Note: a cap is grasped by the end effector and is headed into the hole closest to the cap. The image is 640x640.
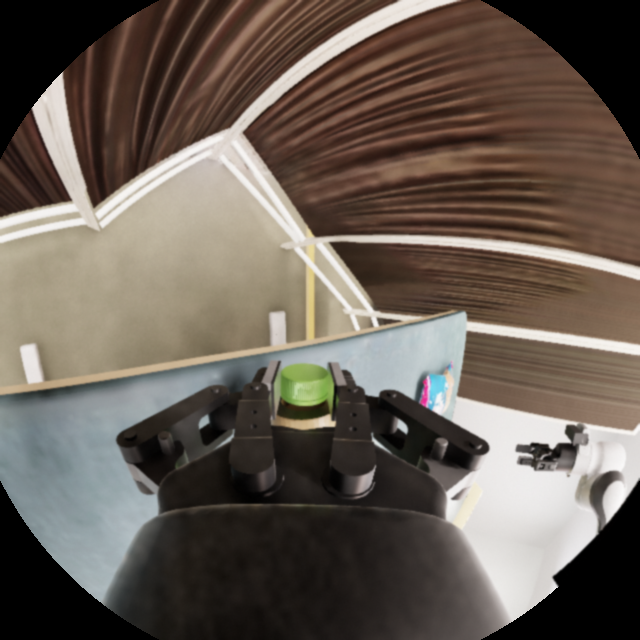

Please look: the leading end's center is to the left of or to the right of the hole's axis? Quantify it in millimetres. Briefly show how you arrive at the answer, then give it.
Leading end at (304, 393), hole at (304, 399)
Gap along the axis ≈ 6.3 mm
Pushed straight in, it lands at (305, 402)
Its miss has a component of 0.0 px to the right
Scale that way ≈ 1.53 px/mm
Offset = 0.0 / 1.53 = 0.0 mm
=> 0.0 mm
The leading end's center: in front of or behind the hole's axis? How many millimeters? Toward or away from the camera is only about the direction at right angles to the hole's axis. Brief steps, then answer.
Leading end at (304, 393), hole at (304, 399)
Gap along the axis ≈ 6.3 mm
Pushed straight in, it lands at (305, 402)
Its miss has a component of 3.4 px toward the viewer
Scale that way ≈ 0.73 px/mm
Offset = 3.4 / 0.73 = 4.7 mm
=> In front, 4.7 mm
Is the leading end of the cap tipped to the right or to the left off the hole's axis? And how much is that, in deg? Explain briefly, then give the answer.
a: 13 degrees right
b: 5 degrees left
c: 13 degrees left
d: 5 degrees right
Leading end at (304, 393)
10 mm back along its center line: (304, 379)
If it were straight, that would be at (303, 379)
The difference has a component of 1.3 px to the right
At about 1.61 px/mm, that's 1.3 / 1.61 = 0.8 mm
Its back end leans asin(0.8 / 10) = 5° that way, so its leading end points to the left
=> b
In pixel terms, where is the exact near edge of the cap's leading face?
(305, 406)
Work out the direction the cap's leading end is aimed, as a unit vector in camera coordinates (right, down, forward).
[-0.04, 0.98, 0.19]
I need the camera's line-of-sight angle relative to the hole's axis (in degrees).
61 degrees
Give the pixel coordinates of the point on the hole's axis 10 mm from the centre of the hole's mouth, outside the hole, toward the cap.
(303, 385)
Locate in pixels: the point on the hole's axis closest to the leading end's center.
(304, 390)
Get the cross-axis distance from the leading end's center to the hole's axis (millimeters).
4.7 mm
